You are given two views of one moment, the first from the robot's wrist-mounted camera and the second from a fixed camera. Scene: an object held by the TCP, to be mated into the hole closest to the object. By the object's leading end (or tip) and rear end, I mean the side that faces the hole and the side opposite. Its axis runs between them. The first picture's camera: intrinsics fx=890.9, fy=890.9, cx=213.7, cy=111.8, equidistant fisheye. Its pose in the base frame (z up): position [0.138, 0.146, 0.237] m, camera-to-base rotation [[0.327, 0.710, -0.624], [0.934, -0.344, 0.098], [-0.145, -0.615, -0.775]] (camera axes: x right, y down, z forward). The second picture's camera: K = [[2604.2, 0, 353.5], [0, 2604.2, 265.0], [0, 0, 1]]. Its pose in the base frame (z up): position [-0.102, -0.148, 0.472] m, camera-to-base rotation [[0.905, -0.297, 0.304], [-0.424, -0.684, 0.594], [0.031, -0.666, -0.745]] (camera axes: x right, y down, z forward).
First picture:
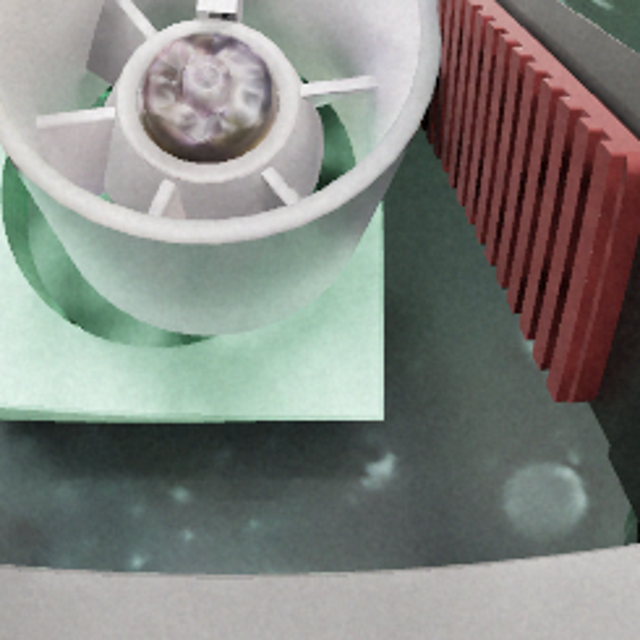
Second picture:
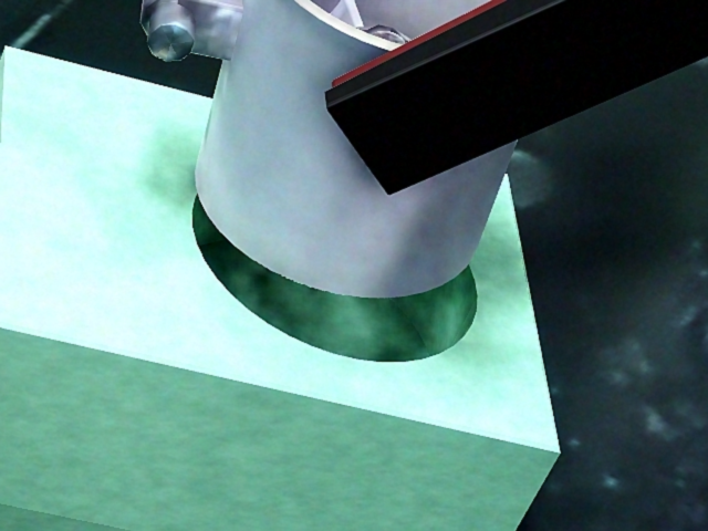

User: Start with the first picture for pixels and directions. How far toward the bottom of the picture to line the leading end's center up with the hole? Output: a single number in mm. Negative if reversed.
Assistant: 0.5
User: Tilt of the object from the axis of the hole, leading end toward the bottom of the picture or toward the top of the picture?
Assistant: Down
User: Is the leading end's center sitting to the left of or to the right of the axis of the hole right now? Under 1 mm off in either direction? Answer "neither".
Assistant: Right
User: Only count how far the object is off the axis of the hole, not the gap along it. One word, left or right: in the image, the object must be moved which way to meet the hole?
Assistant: left
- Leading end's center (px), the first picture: (211, 177)
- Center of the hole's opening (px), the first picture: (156, 187)
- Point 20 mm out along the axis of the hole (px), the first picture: (146, 156)
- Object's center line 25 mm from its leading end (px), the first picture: (208, 117)
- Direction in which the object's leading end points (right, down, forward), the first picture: [0.01, 0.42, 0.91]
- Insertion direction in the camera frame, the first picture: [0.02, 0.32, 0.95]
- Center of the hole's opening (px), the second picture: (336, 254)
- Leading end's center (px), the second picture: (338, 201)
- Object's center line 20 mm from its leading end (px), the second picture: (364, 119)
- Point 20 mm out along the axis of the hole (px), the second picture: (374, 175)
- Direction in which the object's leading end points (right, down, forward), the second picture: [-0.25, 0.75, 0.61]
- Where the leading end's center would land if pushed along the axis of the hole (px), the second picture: (329, 220)
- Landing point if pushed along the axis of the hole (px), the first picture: (211, 184)
